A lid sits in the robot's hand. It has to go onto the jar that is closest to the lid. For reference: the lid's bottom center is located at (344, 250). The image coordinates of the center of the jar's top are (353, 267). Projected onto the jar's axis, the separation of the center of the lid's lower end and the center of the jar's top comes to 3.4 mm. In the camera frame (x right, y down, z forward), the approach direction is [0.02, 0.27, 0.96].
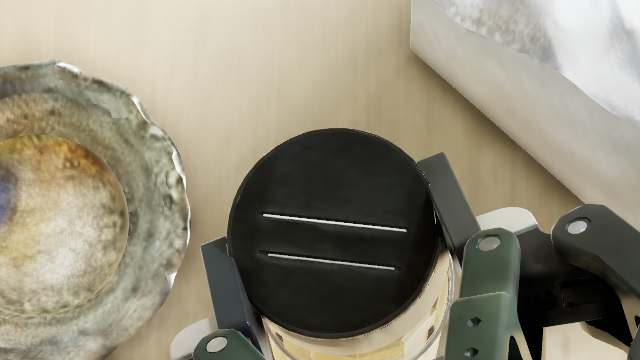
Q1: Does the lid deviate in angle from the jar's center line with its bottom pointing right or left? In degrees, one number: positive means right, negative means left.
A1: +7

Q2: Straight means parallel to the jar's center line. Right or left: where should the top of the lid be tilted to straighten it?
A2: right

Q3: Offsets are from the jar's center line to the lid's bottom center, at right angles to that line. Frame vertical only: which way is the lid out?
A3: Toward the top

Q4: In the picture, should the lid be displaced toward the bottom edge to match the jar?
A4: Yes

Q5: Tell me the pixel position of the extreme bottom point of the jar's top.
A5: (354, 359)

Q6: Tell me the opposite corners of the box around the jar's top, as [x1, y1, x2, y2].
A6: [262, 179, 443, 356]

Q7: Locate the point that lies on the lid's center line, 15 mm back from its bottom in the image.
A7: (335, 236)

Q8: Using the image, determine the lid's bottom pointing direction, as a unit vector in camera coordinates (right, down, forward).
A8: [0.14, 0.26, 0.96]

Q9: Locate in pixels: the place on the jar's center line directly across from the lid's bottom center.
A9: (353, 264)

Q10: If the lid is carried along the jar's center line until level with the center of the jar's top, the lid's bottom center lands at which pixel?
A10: (344, 254)
